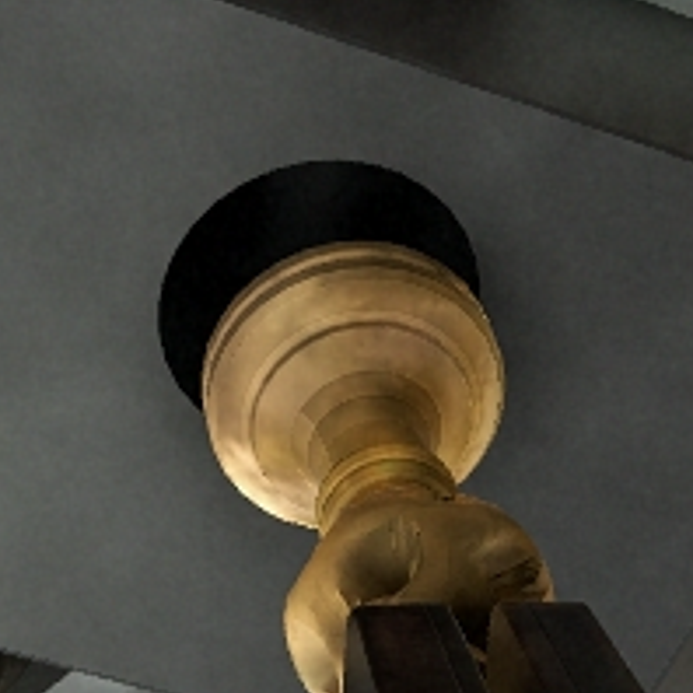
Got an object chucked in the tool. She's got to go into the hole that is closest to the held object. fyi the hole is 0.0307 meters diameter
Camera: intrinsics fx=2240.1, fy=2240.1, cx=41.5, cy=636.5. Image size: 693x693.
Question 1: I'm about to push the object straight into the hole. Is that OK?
Not yet. Move the object 0.9 mm to the left and 7.0 mm nearer to the camera. Then guide it straight in.
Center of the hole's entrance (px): [318, 310]
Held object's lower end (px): [346, 371]
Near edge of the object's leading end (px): [308, 243]
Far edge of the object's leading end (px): [381, 489]
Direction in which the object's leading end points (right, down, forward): [-0.03, -0.57, 0.82]
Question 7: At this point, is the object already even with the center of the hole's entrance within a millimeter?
Yes
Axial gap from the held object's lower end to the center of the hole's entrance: 0.7 mm
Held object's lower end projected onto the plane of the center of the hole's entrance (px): [345, 367]
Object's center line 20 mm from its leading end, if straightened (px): [379, 481]
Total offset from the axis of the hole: 7.0 mm
